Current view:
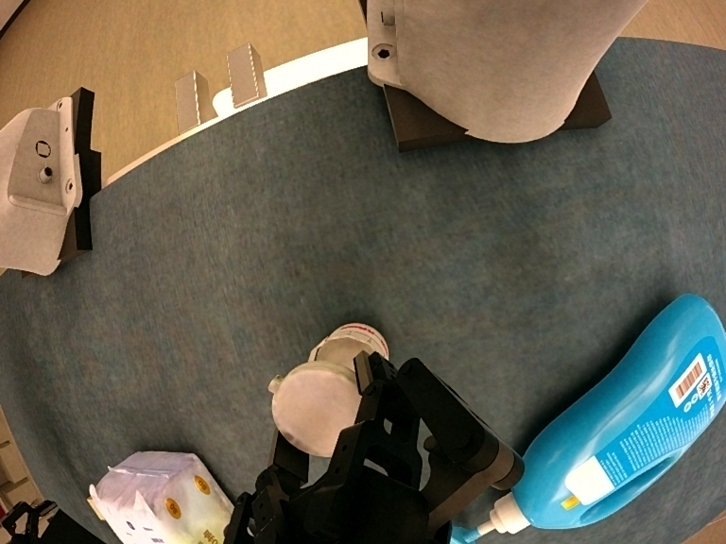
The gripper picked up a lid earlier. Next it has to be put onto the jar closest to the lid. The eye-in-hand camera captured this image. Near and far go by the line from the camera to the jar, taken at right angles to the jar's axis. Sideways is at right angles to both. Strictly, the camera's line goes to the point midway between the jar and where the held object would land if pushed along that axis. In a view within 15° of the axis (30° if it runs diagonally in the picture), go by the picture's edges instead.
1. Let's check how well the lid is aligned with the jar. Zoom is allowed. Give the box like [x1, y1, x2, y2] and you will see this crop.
[240, 270, 410, 440]
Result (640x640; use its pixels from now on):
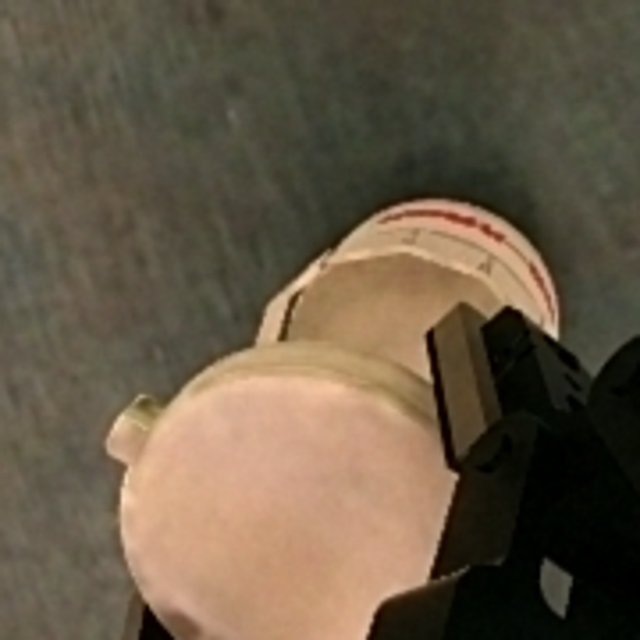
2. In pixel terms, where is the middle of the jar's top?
[397, 394]
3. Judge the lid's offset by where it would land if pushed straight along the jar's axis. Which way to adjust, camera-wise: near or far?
Near.
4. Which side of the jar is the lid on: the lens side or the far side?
the far side
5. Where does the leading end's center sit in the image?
[320, 508]
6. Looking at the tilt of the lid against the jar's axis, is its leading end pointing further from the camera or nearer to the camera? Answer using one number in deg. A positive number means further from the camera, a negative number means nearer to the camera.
2
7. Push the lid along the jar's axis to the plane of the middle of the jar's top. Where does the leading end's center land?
[359, 436]
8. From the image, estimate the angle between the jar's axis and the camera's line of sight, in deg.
24
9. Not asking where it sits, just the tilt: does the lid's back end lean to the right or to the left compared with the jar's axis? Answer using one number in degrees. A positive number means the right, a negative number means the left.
1
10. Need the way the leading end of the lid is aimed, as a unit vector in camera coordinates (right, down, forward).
[0.10, -0.04, 0.99]
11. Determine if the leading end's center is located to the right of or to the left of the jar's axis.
left
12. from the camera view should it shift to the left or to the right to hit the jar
to the right
